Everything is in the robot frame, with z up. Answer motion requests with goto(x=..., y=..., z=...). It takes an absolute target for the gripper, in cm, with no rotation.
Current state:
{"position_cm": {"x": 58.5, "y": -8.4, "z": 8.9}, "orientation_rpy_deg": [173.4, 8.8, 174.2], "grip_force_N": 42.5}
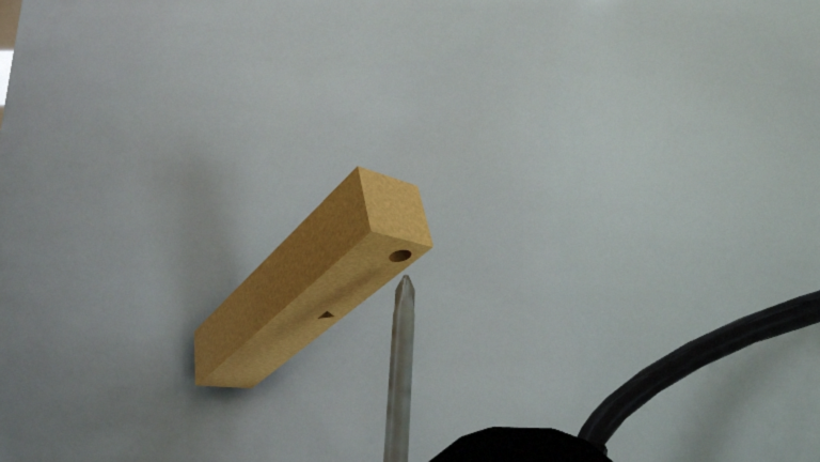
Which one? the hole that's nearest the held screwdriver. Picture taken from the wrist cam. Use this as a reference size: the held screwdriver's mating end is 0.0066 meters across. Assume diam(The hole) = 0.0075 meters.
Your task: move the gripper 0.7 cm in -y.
goto(x=58.5, y=-9.1, z=8.9)
